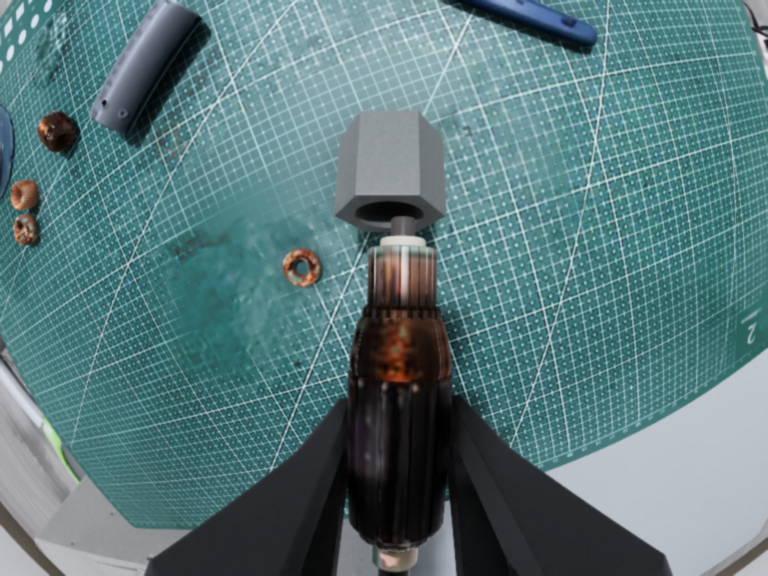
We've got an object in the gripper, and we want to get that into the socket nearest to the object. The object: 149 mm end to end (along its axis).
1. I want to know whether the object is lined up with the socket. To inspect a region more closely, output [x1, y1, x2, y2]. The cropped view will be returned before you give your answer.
[160, 120, 580, 540]
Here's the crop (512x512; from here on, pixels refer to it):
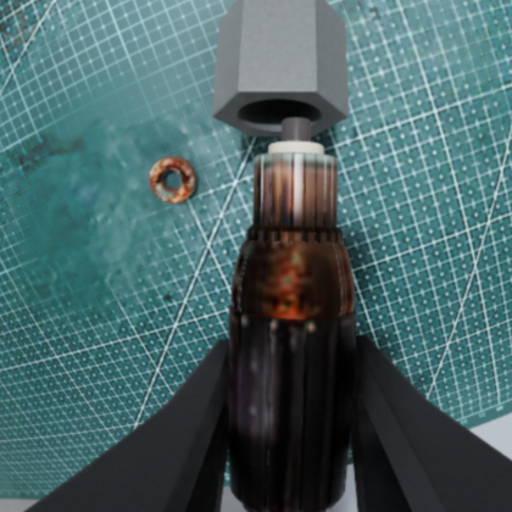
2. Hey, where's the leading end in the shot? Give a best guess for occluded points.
x=296, y=119
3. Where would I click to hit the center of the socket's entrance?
x=280, y=116
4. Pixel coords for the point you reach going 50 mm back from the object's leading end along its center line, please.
x=292, y=334
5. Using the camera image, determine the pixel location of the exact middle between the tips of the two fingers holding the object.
x=290, y=356
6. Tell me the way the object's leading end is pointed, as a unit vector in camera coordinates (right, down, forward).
[0.02, -1.00, 0.03]
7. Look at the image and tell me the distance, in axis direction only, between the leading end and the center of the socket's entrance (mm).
2.5 mm
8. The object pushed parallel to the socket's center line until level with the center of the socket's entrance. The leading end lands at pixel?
x=296, y=109
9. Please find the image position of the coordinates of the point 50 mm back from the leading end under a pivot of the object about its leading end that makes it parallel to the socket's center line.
x=292, y=341
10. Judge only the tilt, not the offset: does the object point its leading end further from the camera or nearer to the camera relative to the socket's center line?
nearer
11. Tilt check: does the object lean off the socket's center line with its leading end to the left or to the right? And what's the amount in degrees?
left, 0.1 degrees
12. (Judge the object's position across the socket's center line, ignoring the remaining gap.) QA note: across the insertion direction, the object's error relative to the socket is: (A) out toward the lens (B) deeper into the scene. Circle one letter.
A
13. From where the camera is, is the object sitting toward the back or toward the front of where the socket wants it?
front
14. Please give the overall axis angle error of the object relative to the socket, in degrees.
9.5 degrees
